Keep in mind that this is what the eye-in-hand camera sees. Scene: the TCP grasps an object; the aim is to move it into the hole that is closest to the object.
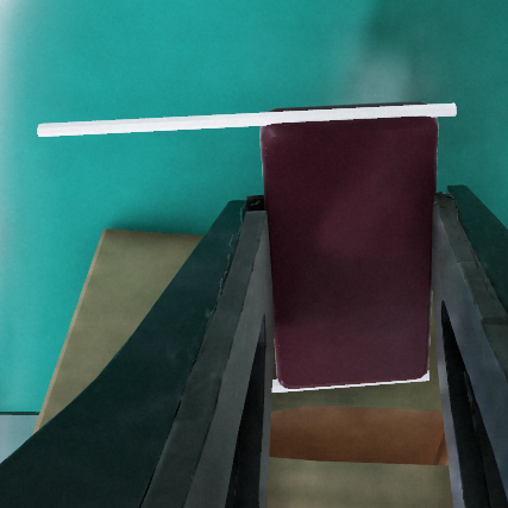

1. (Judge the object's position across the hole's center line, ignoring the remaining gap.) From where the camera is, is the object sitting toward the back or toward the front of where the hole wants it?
front

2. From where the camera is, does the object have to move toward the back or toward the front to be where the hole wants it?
back

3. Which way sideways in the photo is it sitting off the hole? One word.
left

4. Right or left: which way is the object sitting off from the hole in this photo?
left

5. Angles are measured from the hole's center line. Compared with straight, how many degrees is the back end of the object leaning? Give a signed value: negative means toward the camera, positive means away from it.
+8°

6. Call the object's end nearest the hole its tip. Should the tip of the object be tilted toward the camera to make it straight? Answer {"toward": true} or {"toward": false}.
{"toward": false}

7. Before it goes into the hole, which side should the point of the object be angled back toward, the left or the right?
It should be angled back toward the left.
